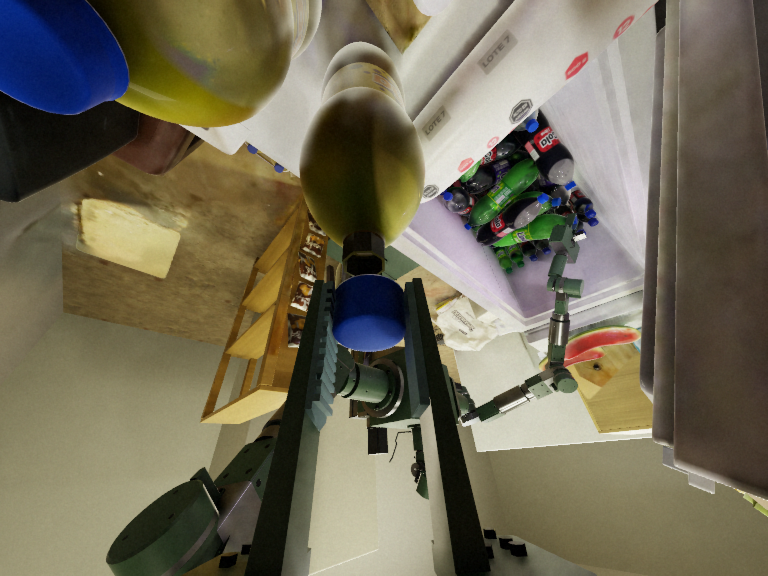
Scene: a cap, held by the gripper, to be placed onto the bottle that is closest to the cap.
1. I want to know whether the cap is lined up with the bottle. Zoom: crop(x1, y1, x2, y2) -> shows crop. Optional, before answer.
crop(230, 150, 440, 360)
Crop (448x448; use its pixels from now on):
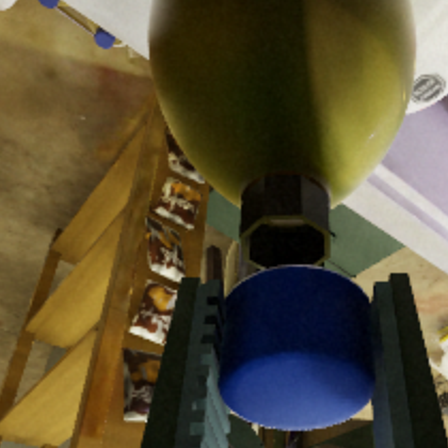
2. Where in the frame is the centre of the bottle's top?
(285, 247)
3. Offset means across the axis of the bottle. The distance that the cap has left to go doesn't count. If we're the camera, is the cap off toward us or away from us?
toward us
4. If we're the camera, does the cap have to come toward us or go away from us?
away from us
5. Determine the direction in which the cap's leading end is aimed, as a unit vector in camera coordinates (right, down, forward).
[-0.04, -0.73, 0.68]
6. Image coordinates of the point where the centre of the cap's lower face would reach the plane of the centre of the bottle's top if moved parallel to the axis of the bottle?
(295, 211)
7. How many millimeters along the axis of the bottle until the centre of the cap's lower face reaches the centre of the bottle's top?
31.8 mm
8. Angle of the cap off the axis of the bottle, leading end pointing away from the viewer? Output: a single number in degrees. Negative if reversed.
6
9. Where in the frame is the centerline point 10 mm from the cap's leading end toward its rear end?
(297, 358)
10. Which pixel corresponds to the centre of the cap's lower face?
(297, 319)
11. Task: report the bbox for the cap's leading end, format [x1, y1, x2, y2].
[221, 265, 372, 362]
